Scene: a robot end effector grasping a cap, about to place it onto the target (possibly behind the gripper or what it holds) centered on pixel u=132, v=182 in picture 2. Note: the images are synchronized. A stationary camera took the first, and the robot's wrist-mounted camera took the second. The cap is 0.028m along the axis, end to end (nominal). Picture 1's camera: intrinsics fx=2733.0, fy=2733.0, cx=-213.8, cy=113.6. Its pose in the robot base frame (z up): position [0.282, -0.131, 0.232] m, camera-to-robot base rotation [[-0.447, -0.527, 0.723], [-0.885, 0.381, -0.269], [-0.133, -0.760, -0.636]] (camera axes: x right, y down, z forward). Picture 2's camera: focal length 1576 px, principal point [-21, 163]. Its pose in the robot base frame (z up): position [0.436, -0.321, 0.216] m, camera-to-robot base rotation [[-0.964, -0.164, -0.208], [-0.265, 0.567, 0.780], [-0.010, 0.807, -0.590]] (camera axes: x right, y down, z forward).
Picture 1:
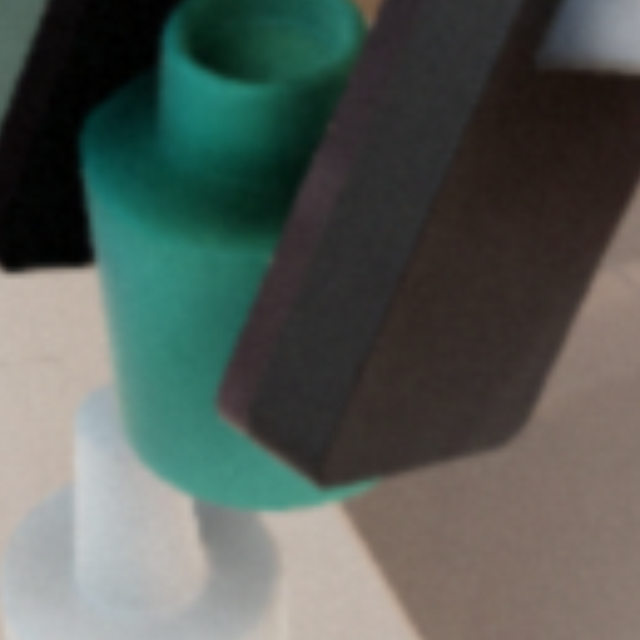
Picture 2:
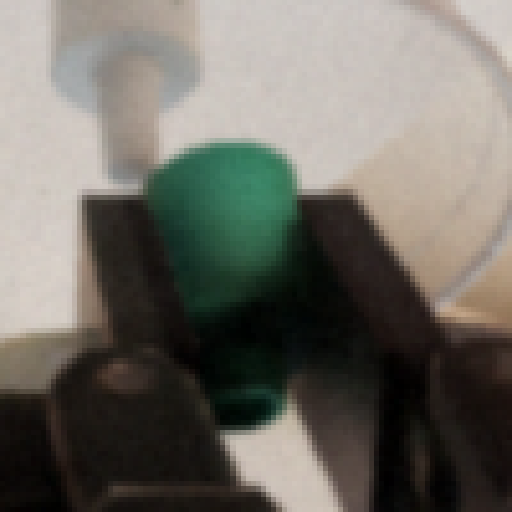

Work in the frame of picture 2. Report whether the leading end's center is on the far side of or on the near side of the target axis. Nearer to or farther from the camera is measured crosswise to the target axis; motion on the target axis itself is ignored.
Near side
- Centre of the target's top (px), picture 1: [123, 399]
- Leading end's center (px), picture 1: [277, 401]
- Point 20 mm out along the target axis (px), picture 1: [103, 146]
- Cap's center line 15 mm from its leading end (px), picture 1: [270, 209]
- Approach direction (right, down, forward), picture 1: [0.13, 0.76, 0.64]
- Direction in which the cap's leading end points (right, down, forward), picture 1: [0.14, 0.76, 0.64]
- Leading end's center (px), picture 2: [216, 186]
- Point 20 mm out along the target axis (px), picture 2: [141, 337]
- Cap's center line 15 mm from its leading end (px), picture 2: [226, 303]
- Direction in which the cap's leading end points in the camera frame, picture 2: [0.01, -0.81, 0.59]
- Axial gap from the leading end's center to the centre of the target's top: 2.9 mm
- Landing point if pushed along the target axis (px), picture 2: [214, 164]
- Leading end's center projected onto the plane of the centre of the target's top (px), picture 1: [278, 436]
